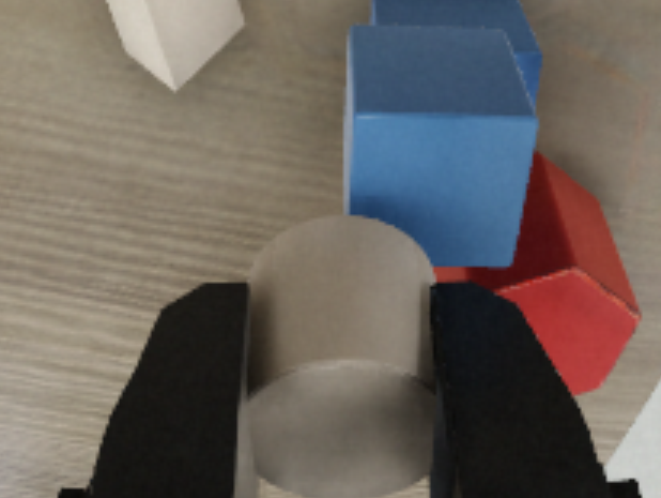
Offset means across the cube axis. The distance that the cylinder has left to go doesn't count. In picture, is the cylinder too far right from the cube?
No
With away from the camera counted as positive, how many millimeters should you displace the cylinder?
-12.6 mm
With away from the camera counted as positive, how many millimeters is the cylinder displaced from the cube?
12.6 mm
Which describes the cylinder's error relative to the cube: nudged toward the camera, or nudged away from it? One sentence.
It's nudged away from the camera.
